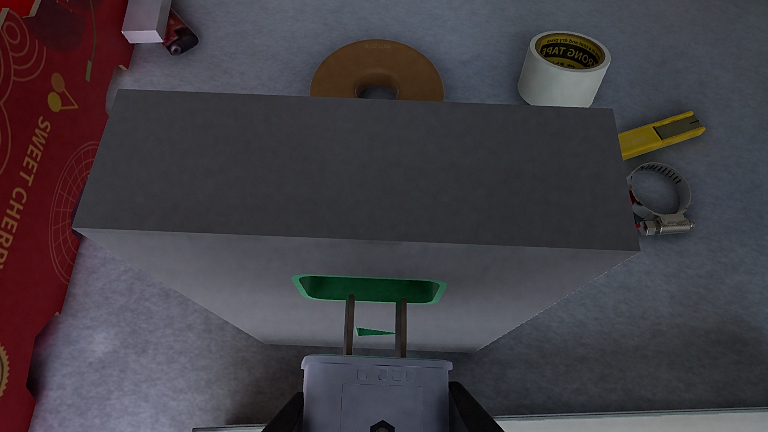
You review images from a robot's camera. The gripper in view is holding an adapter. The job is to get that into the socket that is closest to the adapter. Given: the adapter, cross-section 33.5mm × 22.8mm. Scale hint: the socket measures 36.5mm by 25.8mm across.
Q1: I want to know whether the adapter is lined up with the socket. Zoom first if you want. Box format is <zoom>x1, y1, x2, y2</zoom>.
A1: <zoom>260, 82, 610, 432</zoom>
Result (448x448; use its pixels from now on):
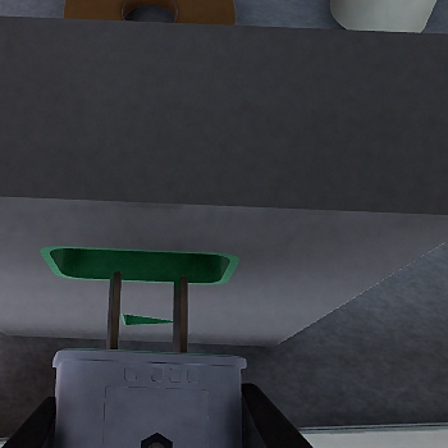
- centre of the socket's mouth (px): (140, 267)
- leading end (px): (148, 277)
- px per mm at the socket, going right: 4.7

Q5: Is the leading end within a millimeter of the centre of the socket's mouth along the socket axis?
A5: no
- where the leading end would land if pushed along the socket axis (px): (149, 256)
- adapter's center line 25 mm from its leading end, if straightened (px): (142, 414)

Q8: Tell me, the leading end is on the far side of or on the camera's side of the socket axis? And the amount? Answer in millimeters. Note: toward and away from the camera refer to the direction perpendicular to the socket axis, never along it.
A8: camera's side, 9.7 mm

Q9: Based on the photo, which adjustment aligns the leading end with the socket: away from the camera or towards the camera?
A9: away

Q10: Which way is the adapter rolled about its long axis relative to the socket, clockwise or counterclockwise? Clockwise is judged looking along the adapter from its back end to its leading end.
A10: clockwise

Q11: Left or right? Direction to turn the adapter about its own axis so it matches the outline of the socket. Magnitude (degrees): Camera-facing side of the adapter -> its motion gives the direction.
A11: left, 11°
